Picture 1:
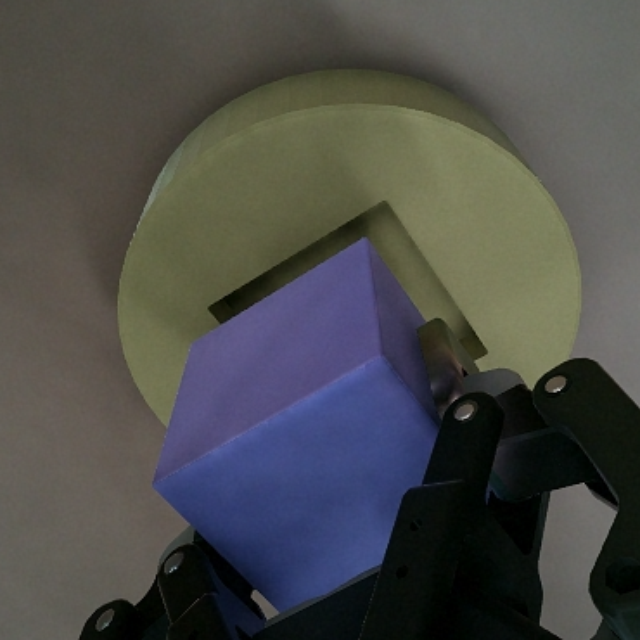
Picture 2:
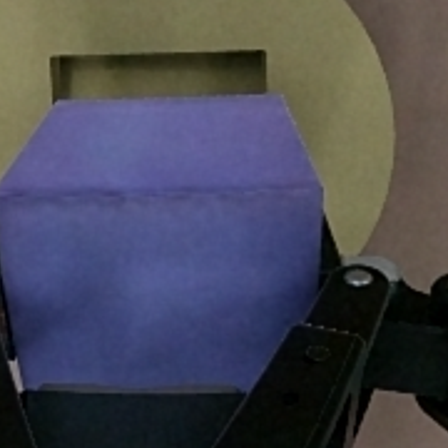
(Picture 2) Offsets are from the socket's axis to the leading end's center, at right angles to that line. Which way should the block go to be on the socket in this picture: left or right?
left
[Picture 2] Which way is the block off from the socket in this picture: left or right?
right
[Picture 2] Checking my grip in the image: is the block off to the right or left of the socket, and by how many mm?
Right, 5 mm
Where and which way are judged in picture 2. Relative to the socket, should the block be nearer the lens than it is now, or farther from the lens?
Nearer
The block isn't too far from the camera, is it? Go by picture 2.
Yes, it is.
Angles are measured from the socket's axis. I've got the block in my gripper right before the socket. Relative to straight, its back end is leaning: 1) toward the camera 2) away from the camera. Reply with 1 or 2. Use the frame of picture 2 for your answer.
2
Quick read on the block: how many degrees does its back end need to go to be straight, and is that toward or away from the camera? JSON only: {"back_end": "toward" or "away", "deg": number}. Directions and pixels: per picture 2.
{"back_end": "toward", "deg": 3}
